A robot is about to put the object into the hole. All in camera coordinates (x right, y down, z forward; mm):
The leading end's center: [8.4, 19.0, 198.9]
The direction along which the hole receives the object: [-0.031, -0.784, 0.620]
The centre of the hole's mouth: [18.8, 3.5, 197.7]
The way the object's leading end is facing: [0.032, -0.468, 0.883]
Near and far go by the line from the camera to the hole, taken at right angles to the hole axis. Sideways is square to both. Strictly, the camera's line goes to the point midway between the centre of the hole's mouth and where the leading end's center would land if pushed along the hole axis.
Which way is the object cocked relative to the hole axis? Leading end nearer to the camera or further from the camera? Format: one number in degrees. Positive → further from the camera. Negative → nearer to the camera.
24

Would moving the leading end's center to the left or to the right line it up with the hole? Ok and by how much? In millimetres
11.8 mm right

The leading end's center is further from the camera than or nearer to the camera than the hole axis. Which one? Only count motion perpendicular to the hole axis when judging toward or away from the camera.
Further

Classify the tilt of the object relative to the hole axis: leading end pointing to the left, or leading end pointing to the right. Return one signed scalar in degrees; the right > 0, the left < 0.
1
